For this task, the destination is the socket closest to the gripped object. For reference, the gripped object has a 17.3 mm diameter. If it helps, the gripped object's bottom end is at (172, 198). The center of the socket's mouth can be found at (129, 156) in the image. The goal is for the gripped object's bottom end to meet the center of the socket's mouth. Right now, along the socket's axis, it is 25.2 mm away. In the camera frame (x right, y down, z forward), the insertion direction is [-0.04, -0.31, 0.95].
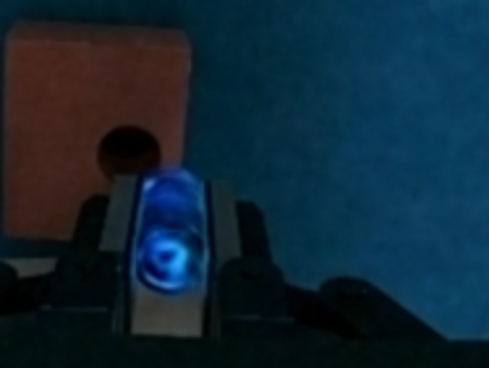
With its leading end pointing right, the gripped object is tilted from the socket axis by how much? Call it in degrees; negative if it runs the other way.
4

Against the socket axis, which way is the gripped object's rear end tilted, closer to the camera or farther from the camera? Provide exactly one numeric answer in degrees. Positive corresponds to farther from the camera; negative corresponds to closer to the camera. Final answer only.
-4

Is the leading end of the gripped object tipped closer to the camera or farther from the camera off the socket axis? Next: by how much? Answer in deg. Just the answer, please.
Farther, 4 deg

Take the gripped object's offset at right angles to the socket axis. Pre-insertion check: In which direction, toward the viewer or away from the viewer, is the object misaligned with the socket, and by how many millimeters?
Away from the viewer, 3 mm

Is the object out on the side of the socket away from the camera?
Yes

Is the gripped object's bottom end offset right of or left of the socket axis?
Right

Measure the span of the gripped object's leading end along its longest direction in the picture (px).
68 px

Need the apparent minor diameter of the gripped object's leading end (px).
63 px

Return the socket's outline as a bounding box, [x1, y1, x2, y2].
[96, 125, 161, 185]

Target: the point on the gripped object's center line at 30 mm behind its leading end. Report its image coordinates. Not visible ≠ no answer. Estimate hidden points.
(170, 244)

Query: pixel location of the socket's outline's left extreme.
(96, 158)

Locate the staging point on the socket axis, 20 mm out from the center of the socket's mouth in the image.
(129, 183)

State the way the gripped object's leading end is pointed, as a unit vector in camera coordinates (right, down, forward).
[0.04, -0.25, 0.97]

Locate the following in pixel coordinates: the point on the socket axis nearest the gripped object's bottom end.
(129, 190)

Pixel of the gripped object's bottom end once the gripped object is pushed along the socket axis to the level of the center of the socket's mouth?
(167, 163)

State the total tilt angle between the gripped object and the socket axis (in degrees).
5 deg
